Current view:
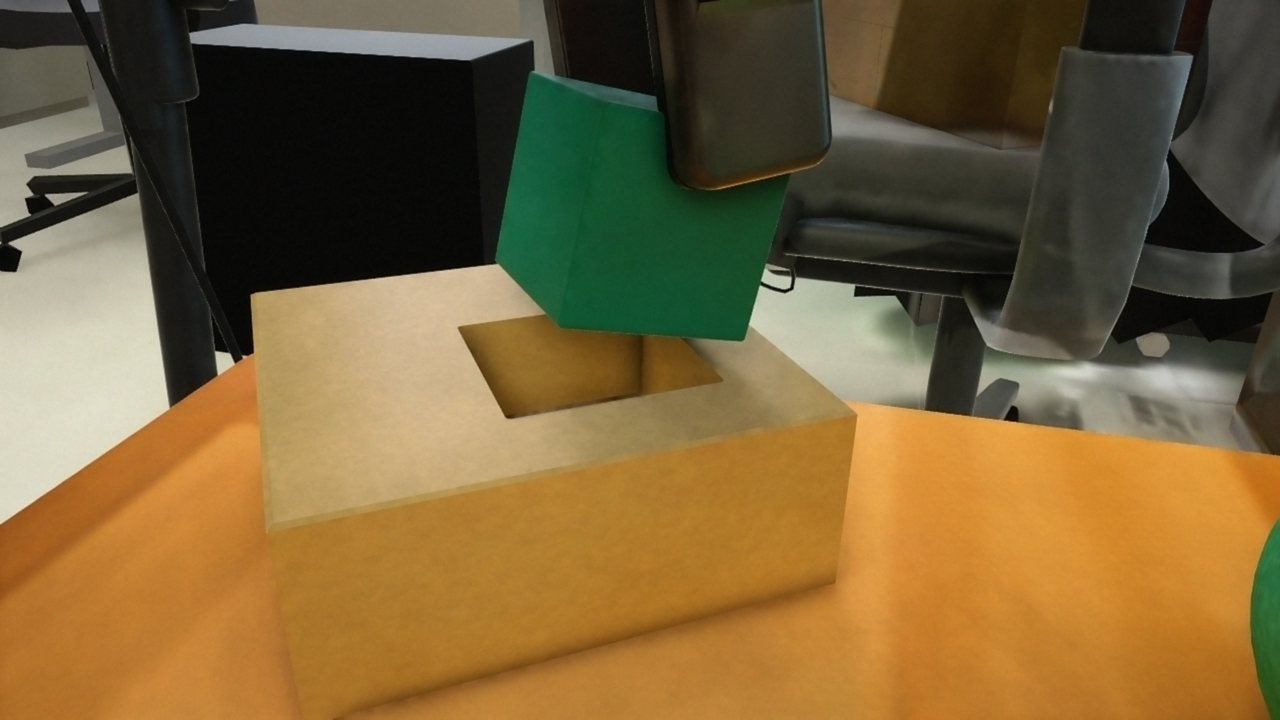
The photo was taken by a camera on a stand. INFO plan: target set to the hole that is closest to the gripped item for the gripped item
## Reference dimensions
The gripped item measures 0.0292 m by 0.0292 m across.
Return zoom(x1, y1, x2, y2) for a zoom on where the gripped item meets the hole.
zoom(330, 0, 830, 500)
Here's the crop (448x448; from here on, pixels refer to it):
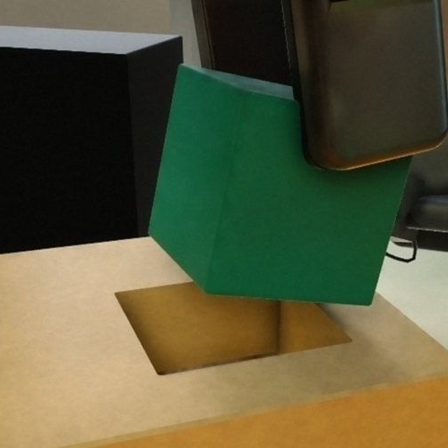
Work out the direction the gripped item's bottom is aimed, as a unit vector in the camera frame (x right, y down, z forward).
[-0.22, 0.92, 0.32]
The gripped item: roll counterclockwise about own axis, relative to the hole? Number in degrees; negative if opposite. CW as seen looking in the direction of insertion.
+3
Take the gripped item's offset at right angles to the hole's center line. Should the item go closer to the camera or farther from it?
Closer
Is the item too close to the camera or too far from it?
Too far
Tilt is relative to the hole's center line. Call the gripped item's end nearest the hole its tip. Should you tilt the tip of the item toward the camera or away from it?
away
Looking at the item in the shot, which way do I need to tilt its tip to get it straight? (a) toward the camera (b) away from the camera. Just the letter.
b
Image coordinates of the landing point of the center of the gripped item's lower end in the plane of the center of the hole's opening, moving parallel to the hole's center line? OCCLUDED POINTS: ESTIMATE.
[255, 309]
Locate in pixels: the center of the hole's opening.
[227, 315]
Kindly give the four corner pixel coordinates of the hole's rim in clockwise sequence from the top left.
[113, 292], [279, 269], [354, 341], [158, 376]
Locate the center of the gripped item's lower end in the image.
[255, 269]
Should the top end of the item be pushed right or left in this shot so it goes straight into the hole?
Left.
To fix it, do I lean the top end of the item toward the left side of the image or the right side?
Left side
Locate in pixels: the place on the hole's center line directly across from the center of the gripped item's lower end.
[226, 276]
